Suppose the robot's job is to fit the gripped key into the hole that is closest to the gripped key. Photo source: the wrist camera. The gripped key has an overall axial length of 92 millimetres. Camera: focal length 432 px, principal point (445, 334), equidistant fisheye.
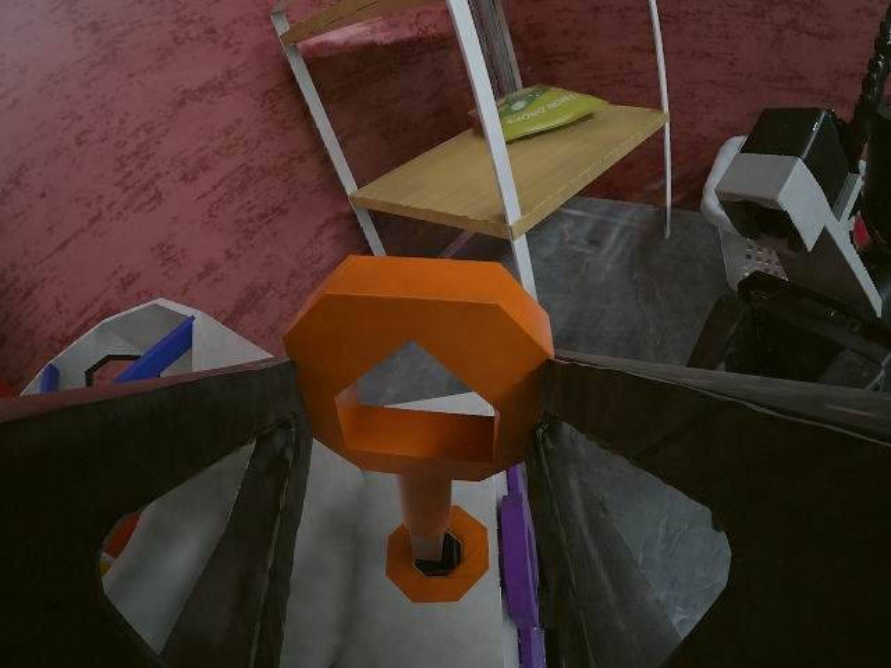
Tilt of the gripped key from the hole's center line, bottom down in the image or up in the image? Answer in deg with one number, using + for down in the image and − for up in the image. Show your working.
Bottom at (428, 551)
50 mm back along its center line: (423, 454)
If it were straight, that would be at (360, 472)
The difference has a component of 15.9 px up in the image
At about 4.05 px/mm, that's 15.9 / 4.05 = 3.9 mm
Its upper end leans asin(3.9 / 50) = 4° that way, so its bottom points down in the image
Answer: +4

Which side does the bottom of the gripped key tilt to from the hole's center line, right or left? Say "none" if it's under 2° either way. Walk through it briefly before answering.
Bottom at (428, 551)
50 mm back along its center line: (423, 454)
If it were straight, that would be at (360, 472)
The difference has a component of 58.7 px right
At about 4.52 px/mm, that's 58.7 / 4.52 = 13.0 mm
Its upper end leans asin(13.0 / 50) = 15° that way, so its bottom points left
Answer: Left

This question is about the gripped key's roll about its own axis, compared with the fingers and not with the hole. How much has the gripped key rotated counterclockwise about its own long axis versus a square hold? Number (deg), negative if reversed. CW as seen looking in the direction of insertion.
-9

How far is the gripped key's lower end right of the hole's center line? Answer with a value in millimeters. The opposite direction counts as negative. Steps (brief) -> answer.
Bottom at (428, 551), hole at (436, 552)
Gap along the axis ≈ 2.4 mm
Pushed straight in, it lands at (431, 554)
Its miss has a component of 5.1 px left
Scale that way ≈ 3.18 px/mm
Offset = 5.1 / 3.18 = 1.6 mm
Answer: -1.6
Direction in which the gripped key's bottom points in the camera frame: [-0.01, 0.80, 0.60]
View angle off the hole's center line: 25°
